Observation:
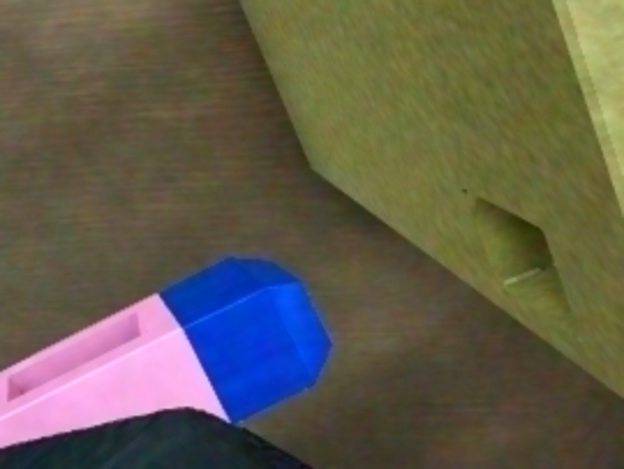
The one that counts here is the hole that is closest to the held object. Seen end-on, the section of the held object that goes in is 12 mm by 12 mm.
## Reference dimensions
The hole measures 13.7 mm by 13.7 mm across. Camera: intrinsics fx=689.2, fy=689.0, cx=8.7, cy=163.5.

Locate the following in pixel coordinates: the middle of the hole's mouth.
(518, 260)
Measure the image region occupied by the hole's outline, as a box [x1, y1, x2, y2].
[462, 187, 583, 343]
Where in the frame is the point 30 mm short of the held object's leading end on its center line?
(59, 420)
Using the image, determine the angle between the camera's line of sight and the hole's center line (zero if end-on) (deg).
70°
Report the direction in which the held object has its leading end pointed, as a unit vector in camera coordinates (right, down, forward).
[0.89, -0.46, -0.05]
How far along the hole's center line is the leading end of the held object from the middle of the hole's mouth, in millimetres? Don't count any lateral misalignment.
22.6 mm
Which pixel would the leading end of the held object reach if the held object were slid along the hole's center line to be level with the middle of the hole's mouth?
(510, 215)
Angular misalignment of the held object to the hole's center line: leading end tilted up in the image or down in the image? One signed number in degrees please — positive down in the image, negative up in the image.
-4
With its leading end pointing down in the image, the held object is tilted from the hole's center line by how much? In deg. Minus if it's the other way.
-4
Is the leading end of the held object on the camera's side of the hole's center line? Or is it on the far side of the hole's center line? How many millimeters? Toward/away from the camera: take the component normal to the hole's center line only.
Camera's side, 4.9 mm
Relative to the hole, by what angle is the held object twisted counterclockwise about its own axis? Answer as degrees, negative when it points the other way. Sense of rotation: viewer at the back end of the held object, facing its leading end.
6
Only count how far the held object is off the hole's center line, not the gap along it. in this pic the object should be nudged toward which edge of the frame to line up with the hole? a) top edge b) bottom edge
b
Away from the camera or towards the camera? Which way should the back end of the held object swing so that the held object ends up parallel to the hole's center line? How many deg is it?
Away, 6°
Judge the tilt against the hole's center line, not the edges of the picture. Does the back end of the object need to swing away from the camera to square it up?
Yes
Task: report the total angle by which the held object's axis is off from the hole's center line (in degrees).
7°
